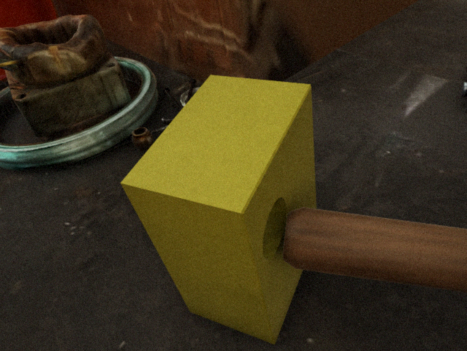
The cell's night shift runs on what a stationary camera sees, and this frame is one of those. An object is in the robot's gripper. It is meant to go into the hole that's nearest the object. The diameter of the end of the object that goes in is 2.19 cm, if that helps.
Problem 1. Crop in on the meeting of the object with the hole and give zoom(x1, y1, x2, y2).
zoom(160, 61, 450, 351)
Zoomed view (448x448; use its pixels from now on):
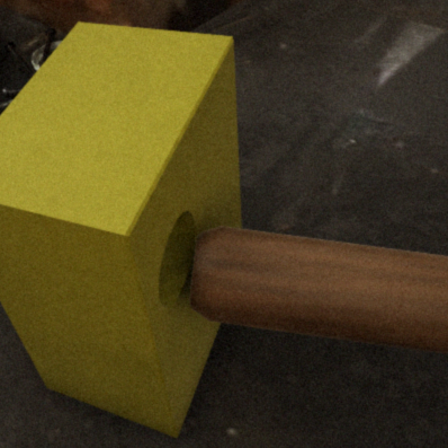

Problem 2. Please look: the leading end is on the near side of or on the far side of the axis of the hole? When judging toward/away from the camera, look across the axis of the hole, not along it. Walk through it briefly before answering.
Leading end at (192, 270), hole at (177, 259)
Gap along the axis ≈ 3.3 mm
Pushed straight in, it lands at (179, 266)
Its miss has a component of 3.6 px to the far side
Scale that way ≈ 1.23 px/mm
Offset = 3.6 / 1.23 = 2.9 mm
=> Far side

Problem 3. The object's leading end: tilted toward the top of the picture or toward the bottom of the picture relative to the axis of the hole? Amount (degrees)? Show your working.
Leading end at (192, 270)
30 mm back along its center line: (325, 288)
If it were straight, that would be at (325, 305)
The difference has a component of 16.3 px toward the top of the picture
At about 4.58 px/mm, that's 16.3 / 4.58 = 3.6 mm
Its tail end leans asin(3.6 / 30) = 7° that way, so its leading end points toward the bottom of the picture
=> Down, 7°

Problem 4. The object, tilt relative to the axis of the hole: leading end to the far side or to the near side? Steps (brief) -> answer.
If it were straight, the object would be seen about 75° from end-on
It's seen about 90° from end-on
Its tail end leans 90 - 75 = 15° to the far side, so its leading end points to the near side
=> Near side
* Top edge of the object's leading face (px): (197, 230)
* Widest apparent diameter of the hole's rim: 99 px
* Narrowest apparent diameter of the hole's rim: 29 px
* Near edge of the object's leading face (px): (193, 268)
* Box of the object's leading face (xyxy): [188, 230, 197, 309]
